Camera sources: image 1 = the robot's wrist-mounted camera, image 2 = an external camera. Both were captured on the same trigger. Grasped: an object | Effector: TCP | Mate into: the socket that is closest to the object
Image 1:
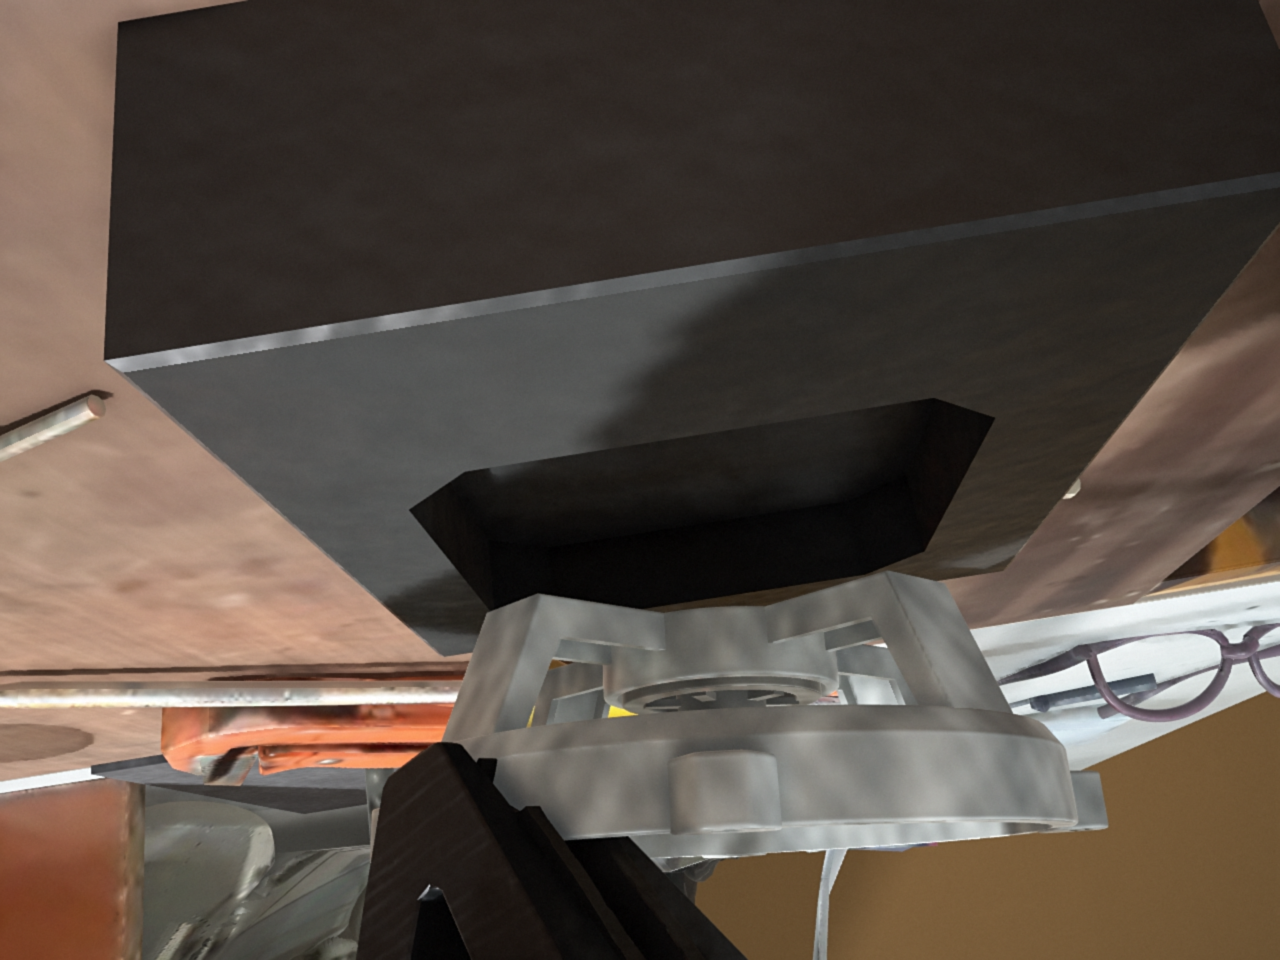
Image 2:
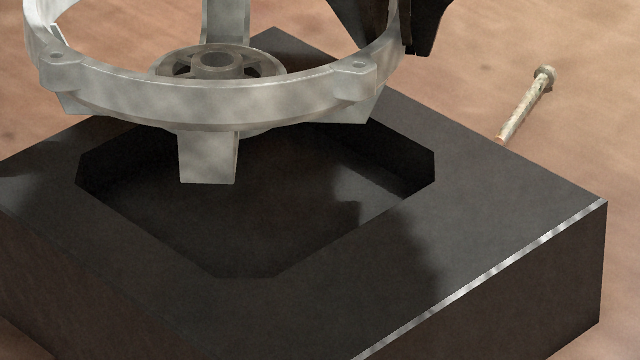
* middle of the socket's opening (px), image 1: (705, 533)
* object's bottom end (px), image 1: (716, 633)
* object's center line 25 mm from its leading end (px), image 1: (729, 814)
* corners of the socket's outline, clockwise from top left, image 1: (387, 483), (1012, 385), (916, 566), (505, 630)
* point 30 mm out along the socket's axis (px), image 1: (742, 756)
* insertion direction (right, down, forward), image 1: [-0.14, -0.92, 0.36]
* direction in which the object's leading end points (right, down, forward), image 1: [-0.04, -0.94, 0.34]
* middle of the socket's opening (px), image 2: (255, 167)
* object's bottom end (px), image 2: (217, 107)
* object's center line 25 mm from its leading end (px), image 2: (217, 11)
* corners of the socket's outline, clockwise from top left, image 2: (52, 169), (266, 60), (460, 166), (242, 295)
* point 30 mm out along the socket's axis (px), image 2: (248, 58)
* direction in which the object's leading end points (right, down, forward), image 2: [-0.03, 0.86, 0.51]
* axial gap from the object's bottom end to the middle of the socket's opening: 10.8 mm
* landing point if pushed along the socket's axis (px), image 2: (219, 145)
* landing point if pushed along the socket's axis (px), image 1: (705, 562)
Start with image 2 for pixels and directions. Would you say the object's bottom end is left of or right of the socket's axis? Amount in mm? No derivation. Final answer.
left, 8.1 mm
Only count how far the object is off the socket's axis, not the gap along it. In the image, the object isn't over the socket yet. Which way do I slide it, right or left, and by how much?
Right, 8.1 mm
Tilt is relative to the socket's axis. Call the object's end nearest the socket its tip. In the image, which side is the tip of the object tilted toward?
Left
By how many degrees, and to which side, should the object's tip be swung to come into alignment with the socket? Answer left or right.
4 degrees, right
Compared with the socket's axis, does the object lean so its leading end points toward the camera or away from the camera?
toward
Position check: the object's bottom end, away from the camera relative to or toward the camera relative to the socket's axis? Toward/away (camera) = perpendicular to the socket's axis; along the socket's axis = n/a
away
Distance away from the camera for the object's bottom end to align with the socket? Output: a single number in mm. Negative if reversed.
-10.4
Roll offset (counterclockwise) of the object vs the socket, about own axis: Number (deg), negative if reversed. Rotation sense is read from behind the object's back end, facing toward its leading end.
+1
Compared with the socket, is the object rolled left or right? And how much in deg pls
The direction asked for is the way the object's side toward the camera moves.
right, 1°
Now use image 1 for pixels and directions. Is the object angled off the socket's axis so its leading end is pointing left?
no
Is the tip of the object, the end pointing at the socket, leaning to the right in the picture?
Yes
